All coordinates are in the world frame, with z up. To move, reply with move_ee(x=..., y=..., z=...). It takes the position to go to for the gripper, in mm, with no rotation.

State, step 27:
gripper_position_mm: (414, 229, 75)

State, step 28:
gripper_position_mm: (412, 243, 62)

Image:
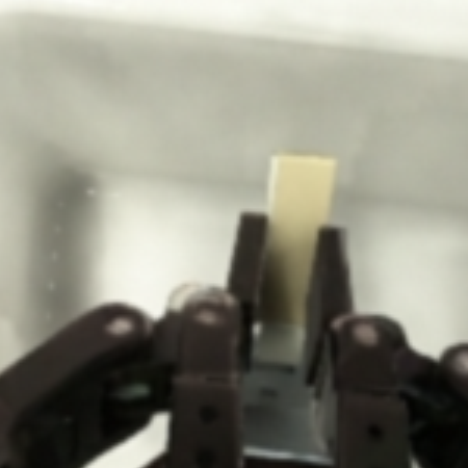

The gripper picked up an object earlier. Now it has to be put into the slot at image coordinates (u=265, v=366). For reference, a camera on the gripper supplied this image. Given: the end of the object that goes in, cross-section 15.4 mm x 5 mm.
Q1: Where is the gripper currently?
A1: (412, 243, 62)
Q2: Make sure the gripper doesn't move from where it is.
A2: move_ee(x=412, y=243, z=62)
